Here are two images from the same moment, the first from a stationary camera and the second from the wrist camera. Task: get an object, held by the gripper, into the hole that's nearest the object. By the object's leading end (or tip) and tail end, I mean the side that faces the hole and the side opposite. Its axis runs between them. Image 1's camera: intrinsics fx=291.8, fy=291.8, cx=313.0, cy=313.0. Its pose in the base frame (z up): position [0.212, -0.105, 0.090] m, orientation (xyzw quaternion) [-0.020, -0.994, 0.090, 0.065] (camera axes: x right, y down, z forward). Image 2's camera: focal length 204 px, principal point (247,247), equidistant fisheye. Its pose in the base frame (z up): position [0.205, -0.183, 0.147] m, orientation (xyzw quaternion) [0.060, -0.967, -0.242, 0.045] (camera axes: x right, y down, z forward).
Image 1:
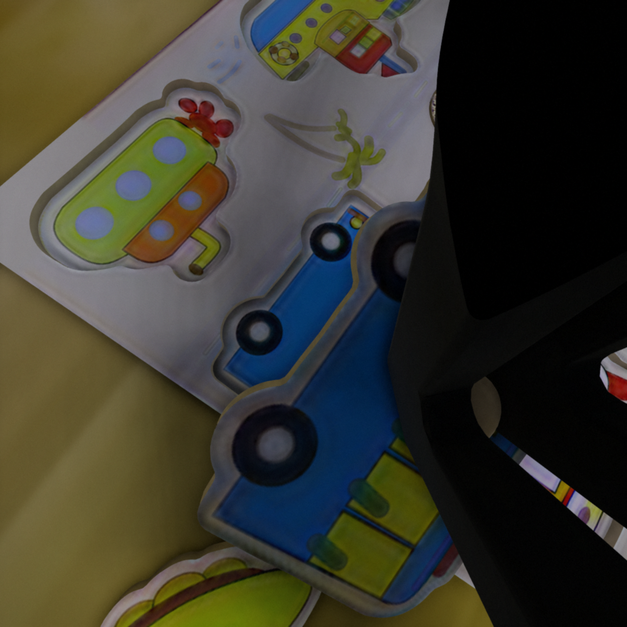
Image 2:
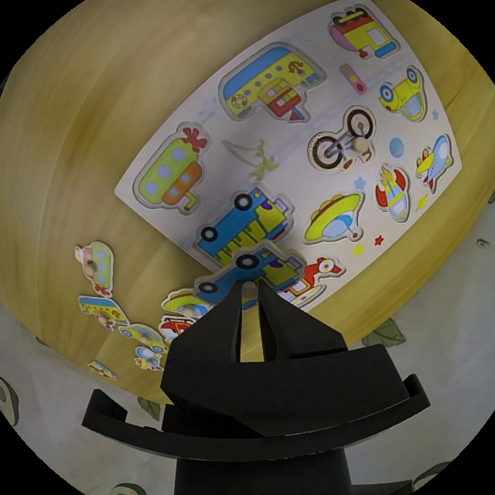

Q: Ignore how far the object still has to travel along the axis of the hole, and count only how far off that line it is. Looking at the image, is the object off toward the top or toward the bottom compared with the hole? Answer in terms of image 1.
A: It's off toward the bottom of the image.
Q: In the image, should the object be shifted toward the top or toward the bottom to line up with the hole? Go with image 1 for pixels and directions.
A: Toward the top
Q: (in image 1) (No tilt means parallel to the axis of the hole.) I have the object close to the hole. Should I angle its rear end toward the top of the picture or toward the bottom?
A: Top
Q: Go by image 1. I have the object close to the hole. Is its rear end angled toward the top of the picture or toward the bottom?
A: Bottom
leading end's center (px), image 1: (422,381)
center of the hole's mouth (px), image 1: (349,303)
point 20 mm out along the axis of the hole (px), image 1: (370,285)
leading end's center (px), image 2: (248,280)
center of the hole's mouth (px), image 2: (244,230)
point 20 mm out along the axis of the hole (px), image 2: (246,242)
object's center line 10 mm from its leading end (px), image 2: (249,292)
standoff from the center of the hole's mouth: 32 mm
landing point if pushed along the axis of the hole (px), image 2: (246,255)
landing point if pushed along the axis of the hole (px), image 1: (367,376)
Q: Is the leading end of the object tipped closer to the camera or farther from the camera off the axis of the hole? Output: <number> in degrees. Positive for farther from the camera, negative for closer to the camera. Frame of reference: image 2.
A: -14.8
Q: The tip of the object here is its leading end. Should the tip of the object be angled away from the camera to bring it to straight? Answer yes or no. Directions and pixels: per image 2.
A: yes
